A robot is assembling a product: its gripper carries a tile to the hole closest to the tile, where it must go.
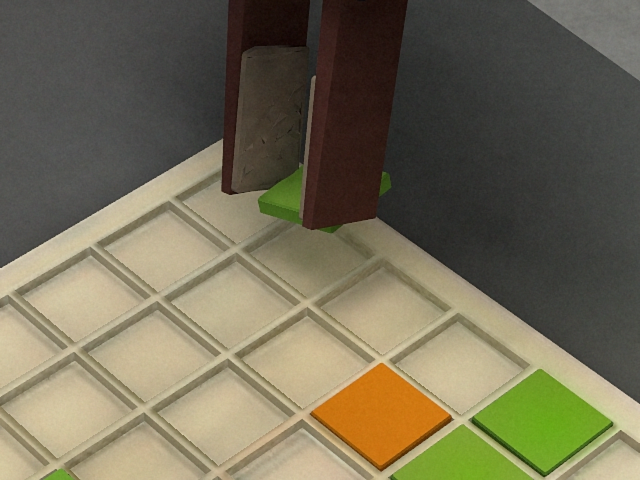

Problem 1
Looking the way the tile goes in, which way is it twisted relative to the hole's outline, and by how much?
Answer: Counterclockwise, 9°
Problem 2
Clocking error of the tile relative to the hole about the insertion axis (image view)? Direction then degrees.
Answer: CCW 9 deg
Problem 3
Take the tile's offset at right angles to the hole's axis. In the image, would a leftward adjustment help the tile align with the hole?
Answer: Yes
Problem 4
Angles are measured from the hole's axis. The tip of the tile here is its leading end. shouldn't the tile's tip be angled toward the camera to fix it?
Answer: no
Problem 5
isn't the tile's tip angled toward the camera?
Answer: yes
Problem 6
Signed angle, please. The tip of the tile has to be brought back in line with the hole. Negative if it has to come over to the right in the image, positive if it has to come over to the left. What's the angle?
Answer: 10°
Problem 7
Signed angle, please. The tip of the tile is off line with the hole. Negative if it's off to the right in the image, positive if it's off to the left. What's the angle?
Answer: -10°
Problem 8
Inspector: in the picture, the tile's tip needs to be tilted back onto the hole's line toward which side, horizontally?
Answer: Left
